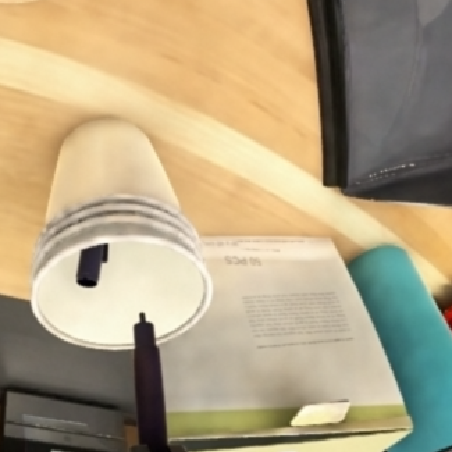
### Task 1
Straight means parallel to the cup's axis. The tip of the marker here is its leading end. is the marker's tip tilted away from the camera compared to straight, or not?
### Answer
no
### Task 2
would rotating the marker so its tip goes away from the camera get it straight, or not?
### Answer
yes
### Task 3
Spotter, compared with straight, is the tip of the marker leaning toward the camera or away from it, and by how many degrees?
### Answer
Toward the camera, 4°
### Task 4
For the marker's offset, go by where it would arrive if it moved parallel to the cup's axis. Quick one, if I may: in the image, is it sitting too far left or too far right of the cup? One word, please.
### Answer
right
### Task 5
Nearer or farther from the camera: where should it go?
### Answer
nearer
